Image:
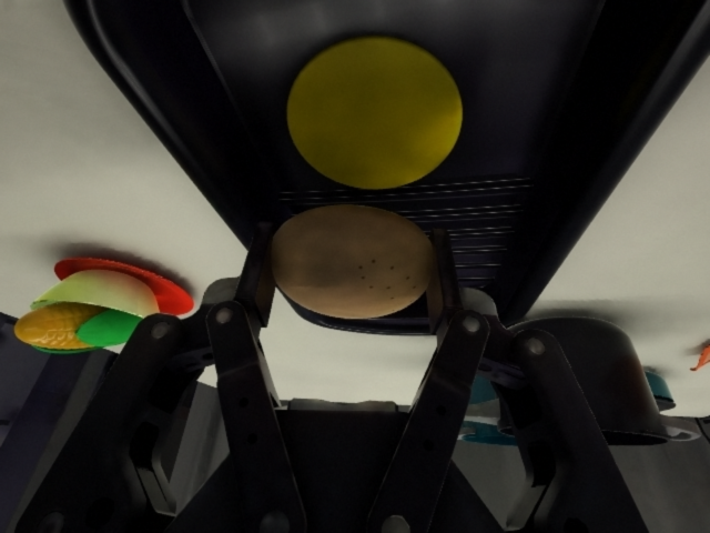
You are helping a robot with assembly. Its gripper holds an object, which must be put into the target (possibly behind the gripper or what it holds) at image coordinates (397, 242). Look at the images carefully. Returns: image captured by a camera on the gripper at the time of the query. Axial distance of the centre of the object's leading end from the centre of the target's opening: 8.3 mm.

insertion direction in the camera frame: [0.08, -0.86, 0.51]
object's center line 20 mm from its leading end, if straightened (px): x=348, y=295
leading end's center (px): x=352, y=253
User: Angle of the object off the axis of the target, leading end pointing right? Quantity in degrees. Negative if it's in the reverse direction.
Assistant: -2
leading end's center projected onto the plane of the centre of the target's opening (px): x=354, y=238
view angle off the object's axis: 58°
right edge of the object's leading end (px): x=431, y=256
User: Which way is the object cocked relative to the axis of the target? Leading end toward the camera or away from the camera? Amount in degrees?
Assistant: toward, 1°
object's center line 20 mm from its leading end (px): x=349, y=296
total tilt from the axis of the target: 2°
